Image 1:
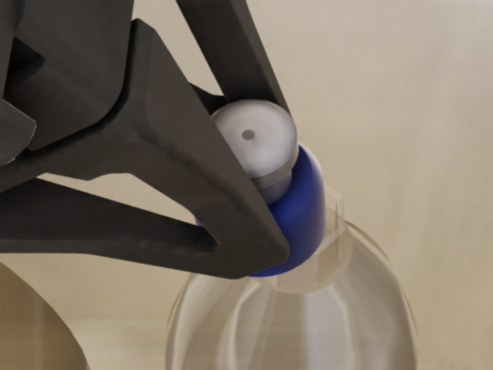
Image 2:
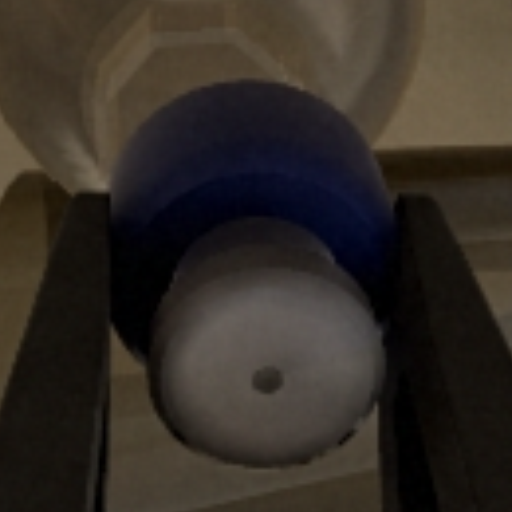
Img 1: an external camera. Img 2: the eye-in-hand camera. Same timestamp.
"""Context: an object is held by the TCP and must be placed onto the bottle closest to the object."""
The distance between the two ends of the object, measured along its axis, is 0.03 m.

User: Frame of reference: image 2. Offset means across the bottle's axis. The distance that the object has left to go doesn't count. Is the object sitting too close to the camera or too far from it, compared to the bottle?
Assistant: Too far

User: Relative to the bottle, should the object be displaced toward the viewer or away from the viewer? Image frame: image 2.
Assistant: Toward the viewer

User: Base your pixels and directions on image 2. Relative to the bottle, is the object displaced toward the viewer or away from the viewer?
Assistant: Away from the viewer

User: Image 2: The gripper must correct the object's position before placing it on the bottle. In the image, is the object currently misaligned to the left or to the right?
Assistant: To the right

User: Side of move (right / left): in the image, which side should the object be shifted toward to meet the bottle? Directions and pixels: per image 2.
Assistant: Left

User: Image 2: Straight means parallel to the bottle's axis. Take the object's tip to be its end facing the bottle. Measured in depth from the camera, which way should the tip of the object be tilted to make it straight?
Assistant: Away from the camera
